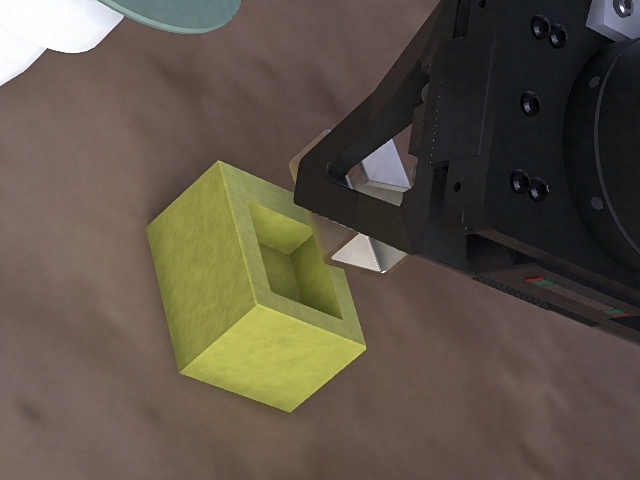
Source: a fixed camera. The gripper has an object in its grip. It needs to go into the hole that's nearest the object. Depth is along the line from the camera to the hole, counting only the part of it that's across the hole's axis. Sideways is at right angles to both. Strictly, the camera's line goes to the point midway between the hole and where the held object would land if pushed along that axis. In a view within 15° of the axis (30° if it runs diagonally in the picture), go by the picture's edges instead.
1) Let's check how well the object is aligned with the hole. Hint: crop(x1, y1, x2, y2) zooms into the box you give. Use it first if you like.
crop(160, 120, 400, 360)
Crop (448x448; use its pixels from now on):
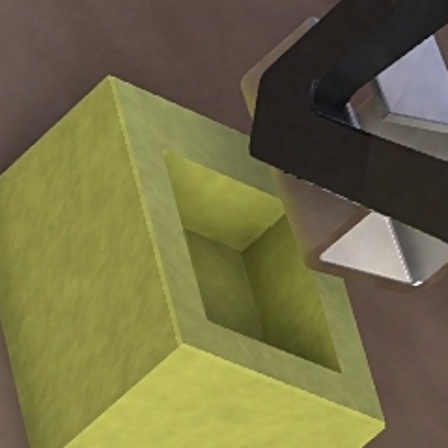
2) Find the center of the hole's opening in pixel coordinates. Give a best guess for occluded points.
[251, 260]
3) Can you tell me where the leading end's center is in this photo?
[323, 193]
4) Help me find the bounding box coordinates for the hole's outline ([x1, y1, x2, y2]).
[161, 148, 342, 374]
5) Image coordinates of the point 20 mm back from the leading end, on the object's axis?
[415, 114]
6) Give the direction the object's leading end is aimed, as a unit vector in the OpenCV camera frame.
[-0.66, 0.56, 0.51]
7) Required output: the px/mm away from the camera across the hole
3.3
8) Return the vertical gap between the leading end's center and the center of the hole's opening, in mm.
16.5 mm
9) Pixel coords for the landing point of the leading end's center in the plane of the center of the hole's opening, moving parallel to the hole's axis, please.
[248, 258]
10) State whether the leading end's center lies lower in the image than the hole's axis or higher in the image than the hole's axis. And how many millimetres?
higher, 0.5 mm
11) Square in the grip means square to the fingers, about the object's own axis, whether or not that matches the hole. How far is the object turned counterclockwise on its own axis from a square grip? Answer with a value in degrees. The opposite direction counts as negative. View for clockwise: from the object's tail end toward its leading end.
7
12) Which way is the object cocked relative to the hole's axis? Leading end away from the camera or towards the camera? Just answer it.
away
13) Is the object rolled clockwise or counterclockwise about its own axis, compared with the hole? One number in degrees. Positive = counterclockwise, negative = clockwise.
8
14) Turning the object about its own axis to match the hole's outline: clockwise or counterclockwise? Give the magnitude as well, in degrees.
clockwise, 8°
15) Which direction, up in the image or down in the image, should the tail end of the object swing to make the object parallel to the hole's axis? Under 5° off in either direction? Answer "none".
none
